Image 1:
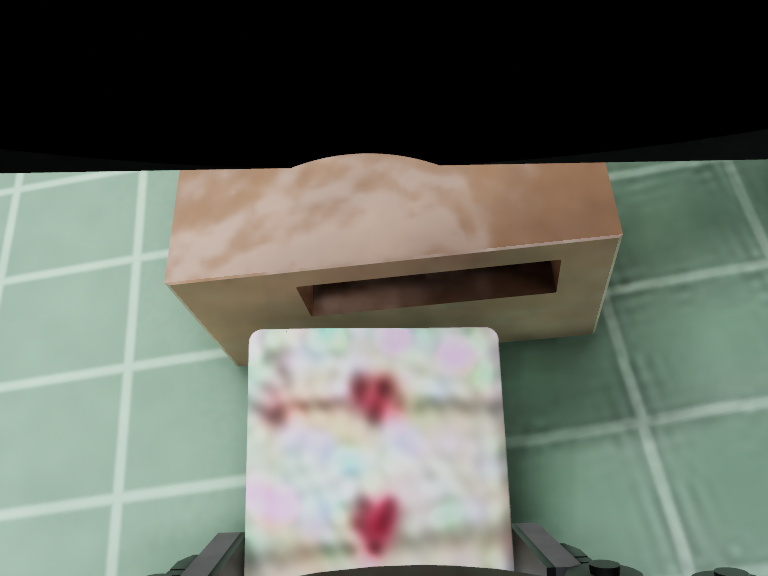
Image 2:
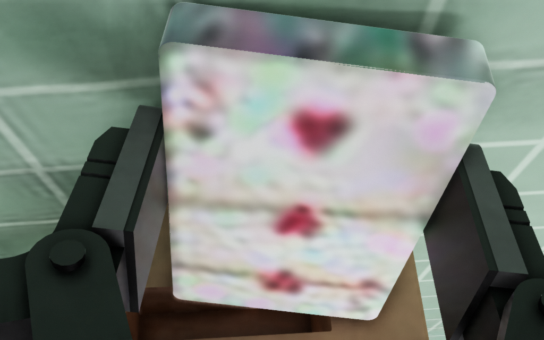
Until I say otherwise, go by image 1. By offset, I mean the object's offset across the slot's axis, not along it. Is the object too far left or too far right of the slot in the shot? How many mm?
Left, 13.9 mm

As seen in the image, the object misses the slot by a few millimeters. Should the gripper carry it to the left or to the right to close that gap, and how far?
To the right, 13.9 mm

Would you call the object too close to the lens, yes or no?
No

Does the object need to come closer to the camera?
Yes.

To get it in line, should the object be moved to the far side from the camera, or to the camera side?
To the camera side, 4.0 mm.

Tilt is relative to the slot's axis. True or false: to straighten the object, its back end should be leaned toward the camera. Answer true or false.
true

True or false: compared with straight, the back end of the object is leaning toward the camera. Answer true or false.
false

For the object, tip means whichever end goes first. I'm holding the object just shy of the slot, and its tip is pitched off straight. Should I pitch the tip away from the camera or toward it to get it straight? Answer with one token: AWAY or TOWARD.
AWAY
